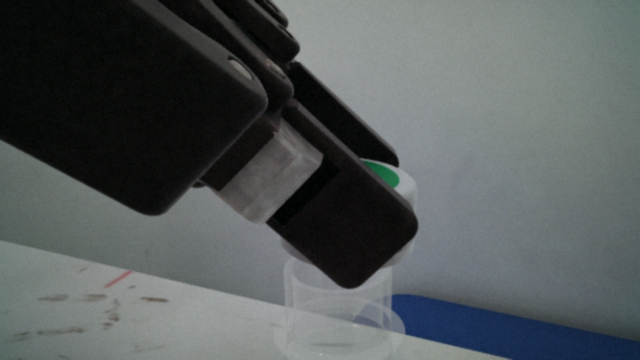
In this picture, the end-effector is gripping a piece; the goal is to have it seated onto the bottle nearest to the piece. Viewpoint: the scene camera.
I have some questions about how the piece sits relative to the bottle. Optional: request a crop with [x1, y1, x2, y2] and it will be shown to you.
[230, 140, 450, 360]
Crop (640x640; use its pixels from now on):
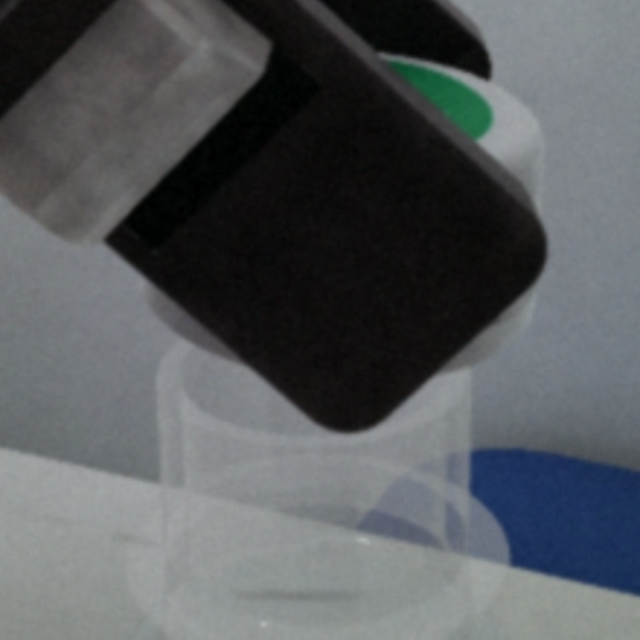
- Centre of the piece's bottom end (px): (336, 289)
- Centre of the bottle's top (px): (313, 368)
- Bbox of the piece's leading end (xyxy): [140, 211, 533, 384]
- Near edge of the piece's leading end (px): (338, 383)
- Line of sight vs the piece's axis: 65°
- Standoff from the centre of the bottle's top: 4.2 mm
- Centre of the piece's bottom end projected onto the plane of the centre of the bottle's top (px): (336, 334)
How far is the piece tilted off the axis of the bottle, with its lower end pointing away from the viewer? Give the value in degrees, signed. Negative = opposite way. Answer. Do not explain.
1
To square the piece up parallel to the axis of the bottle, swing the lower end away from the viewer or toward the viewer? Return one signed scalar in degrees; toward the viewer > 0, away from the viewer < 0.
1
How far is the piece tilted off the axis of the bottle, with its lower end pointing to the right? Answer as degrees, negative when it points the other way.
-5
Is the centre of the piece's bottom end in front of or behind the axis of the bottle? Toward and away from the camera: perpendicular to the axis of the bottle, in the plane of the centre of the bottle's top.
Behind
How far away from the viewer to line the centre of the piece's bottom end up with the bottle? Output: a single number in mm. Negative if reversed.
-6.2
